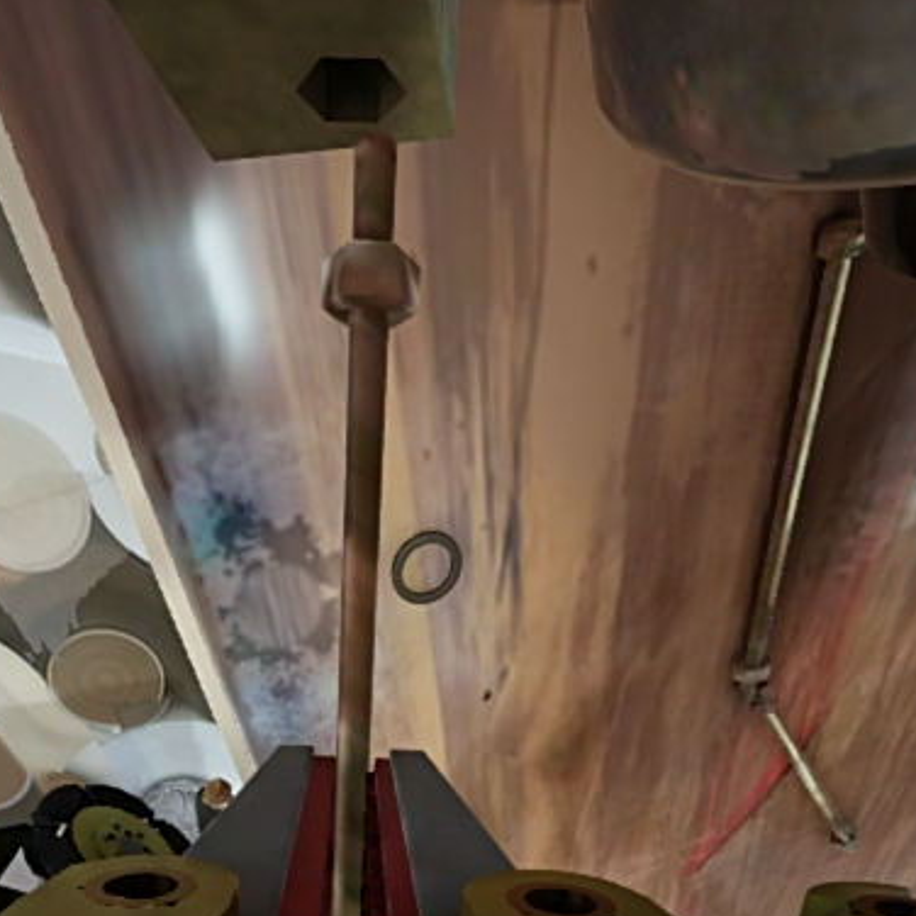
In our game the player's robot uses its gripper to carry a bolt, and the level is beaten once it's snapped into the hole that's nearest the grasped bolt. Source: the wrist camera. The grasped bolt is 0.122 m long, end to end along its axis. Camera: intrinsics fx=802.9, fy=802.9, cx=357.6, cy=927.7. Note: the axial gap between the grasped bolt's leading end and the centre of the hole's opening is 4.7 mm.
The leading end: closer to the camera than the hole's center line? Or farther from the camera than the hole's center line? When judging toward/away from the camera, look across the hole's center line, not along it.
closer
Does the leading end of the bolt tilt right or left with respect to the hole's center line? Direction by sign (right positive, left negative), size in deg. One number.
1
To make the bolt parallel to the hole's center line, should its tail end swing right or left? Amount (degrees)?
right, 1°
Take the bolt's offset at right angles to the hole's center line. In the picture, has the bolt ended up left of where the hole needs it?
No
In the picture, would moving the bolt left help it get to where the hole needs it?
Yes
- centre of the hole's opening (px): (351, 91)
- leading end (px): (375, 145)
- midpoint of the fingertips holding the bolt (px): (348, 839)
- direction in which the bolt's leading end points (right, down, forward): [0.04, -0.95, -0.32]
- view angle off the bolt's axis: 65°
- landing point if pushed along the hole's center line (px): (377, 86)
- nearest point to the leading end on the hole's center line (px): (350, 149)
